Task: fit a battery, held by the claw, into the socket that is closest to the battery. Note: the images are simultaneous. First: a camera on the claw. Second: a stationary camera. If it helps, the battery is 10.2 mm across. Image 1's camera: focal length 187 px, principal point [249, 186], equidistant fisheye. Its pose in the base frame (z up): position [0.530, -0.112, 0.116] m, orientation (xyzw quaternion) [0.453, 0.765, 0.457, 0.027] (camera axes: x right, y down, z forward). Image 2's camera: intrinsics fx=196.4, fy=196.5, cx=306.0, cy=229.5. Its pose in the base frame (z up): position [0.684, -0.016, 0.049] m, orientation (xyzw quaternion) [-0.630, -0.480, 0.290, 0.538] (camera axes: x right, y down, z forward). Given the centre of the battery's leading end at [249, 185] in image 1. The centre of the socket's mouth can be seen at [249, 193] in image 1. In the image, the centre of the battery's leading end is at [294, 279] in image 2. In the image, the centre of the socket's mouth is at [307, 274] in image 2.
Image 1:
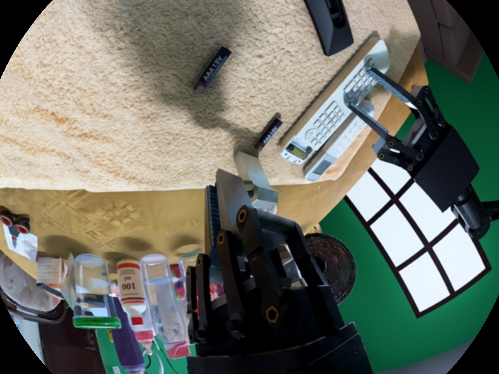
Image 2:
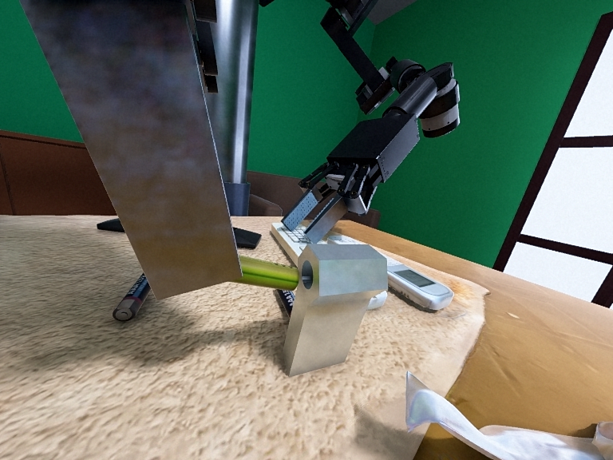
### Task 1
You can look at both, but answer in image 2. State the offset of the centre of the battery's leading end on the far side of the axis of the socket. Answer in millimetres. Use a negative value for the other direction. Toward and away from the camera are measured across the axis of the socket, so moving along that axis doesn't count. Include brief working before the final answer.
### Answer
Image 2: leading end at [294, 279], socket at [307, 274]
Image 1: leading end at [249, 185], socket at [249, 193]
Let g be the gap along the axis, d the offset away from image 2's camera, and s the offset downward in image 2
s ≈ 1.6 mm
In image 2 it looks 5.6 mm out along the axis: 0.92 g + 0.4 d = 5.6
In image 1 it looks -8.4 mm across the axis (down is positive): -0.98 d - 0.17 s = -8.4
Solving: g = 2.5 mm, d = 8.3 mm
Answer: 8.3
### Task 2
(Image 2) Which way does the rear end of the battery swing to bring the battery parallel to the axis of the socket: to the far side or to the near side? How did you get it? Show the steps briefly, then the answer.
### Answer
If it were straight, the battery would be seen about 70° from end-on
It's seen about 62° from end-on
Its rear end leans 70 - 62 = 8° to the near side, so its leading end points to the far side
Answer: far side
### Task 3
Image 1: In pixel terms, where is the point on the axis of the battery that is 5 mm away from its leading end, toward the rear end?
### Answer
[246, 185]
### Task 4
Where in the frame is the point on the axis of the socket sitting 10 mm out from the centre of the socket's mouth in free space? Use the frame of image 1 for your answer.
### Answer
[242, 192]
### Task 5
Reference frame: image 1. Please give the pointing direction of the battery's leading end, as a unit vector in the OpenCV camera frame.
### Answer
[0.61, -0.03, 0.79]
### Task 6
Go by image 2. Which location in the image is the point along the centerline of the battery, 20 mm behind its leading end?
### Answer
[249, 271]
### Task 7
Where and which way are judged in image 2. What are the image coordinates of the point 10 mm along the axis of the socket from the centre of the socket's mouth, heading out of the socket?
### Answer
[283, 276]
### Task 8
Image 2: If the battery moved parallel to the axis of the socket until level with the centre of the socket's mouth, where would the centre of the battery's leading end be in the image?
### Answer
[299, 278]
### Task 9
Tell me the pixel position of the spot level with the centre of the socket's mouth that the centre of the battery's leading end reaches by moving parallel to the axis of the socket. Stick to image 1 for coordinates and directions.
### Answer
[251, 185]
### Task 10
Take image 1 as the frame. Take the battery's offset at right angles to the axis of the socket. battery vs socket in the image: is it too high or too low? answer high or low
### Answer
high
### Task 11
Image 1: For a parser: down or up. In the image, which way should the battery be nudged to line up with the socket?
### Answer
down
